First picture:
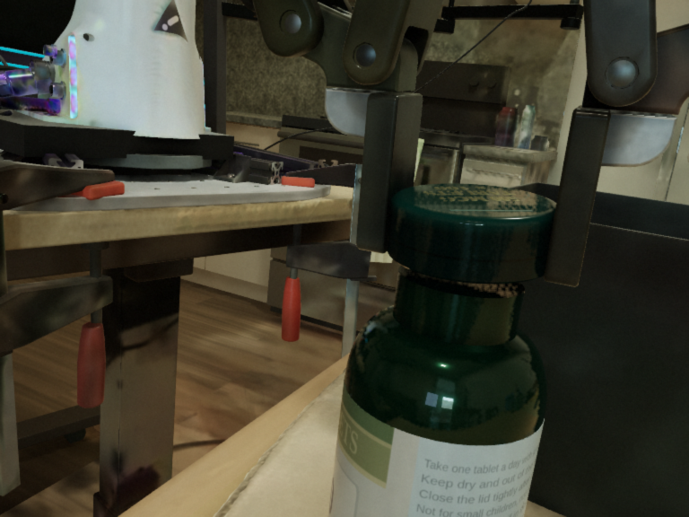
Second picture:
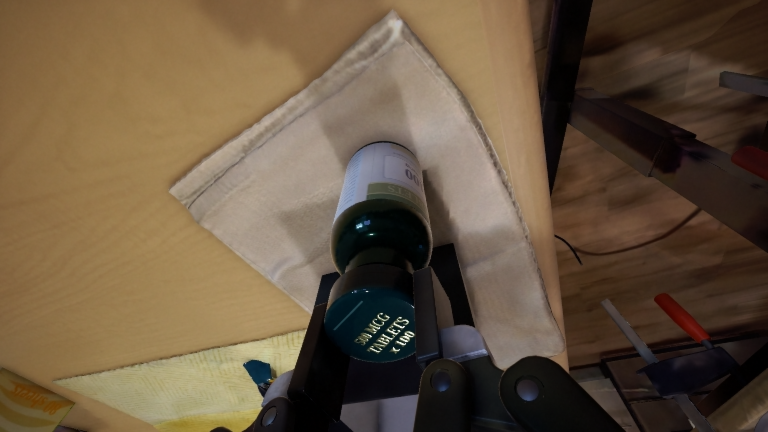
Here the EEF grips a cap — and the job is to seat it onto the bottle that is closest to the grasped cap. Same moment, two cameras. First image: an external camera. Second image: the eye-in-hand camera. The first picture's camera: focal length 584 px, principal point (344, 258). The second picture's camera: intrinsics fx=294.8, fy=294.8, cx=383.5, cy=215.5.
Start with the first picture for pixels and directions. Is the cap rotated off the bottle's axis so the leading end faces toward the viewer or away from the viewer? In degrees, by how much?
5° away
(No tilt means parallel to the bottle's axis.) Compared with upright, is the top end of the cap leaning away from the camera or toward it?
toward
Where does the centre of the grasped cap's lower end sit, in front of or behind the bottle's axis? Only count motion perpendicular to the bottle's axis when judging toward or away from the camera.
Behind
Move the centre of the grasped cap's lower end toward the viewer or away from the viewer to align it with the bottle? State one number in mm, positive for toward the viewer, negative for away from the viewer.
+1.3
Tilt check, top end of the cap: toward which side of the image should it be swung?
Right
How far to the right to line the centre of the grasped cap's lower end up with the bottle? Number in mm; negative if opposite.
-1.0
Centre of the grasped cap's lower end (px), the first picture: (469, 255)
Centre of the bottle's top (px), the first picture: (460, 277)
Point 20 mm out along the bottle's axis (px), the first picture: (474, 196)
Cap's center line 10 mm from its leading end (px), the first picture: (472, 215)
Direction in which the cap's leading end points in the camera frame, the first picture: [-0.02, 0.95, 0.32]
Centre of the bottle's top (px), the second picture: (379, 288)
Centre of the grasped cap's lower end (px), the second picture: (378, 301)
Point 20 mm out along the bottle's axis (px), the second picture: (377, 331)
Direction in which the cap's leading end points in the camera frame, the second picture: [0.02, -0.49, 0.87]
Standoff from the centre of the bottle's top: 5.5 mm
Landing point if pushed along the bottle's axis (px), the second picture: (379, 291)
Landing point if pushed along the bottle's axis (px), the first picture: (465, 277)
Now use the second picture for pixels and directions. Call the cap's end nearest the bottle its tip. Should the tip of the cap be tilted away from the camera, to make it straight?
No
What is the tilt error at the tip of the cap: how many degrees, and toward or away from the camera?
7° away from the camera
